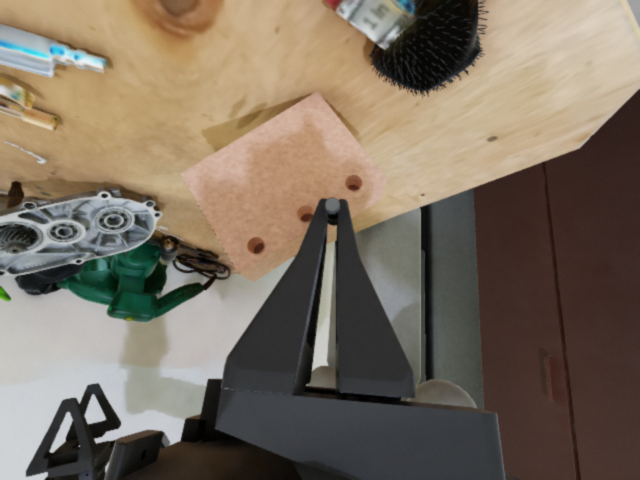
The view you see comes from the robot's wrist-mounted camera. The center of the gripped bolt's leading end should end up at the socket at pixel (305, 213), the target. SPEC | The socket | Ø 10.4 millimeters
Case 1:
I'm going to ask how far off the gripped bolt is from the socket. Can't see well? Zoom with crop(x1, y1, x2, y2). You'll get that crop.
crop(270, 150, 390, 270)
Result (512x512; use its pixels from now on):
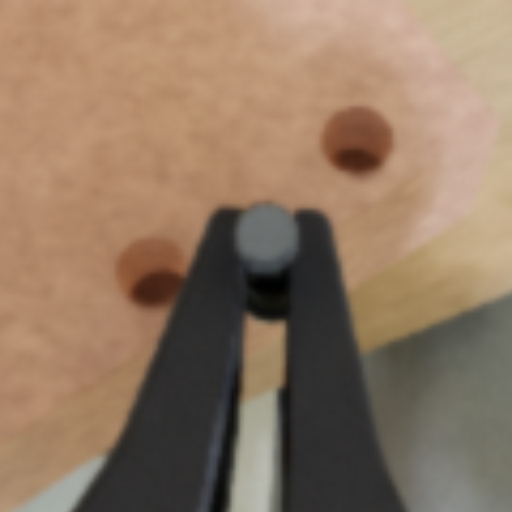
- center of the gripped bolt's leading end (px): [272, 289]
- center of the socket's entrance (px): [151, 271]
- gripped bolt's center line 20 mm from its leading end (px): [269, 265]
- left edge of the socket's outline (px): [115, 279]
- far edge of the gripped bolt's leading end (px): [264, 255]
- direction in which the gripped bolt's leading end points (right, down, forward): [0.06, 0.06, 1.00]
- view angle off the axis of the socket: 21°
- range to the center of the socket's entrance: 18.9 cm
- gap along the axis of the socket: 23.6 mm
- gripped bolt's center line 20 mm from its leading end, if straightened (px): [267, 229]
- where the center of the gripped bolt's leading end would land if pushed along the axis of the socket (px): [276, 345]
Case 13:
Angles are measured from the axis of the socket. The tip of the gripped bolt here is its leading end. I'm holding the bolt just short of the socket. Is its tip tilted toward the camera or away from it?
Away from the camera.
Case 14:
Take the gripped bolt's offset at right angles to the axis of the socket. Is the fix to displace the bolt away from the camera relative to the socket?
Yes
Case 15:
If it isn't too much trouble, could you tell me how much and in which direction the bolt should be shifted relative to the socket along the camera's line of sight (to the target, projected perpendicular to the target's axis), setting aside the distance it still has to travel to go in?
14.5 mm away from the camera
